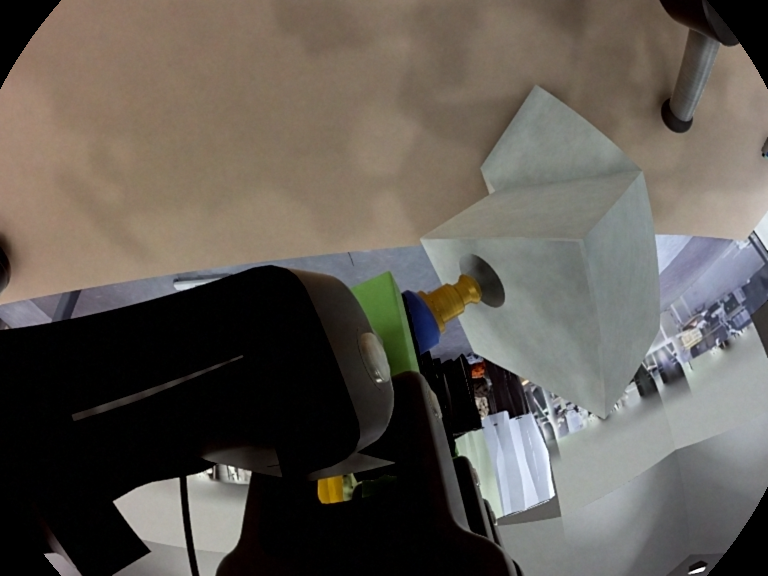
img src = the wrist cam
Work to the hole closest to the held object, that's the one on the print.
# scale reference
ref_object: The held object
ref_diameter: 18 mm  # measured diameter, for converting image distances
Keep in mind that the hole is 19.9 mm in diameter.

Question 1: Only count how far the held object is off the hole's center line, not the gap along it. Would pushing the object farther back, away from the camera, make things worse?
No
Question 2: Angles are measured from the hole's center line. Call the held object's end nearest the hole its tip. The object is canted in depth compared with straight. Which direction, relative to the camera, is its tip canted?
Toward the camera
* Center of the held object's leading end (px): (474, 286)
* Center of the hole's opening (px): (481, 281)
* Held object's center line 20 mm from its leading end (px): (417, 320)
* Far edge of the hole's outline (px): (470, 289)
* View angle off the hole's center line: 61.0 deg
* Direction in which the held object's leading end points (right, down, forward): [0.87, -0.48, 0.11]
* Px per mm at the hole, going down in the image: 3.2
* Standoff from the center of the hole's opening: 0.0040 m
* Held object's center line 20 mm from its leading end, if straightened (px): (422, 325)
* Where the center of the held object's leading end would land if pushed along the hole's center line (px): (483, 278)
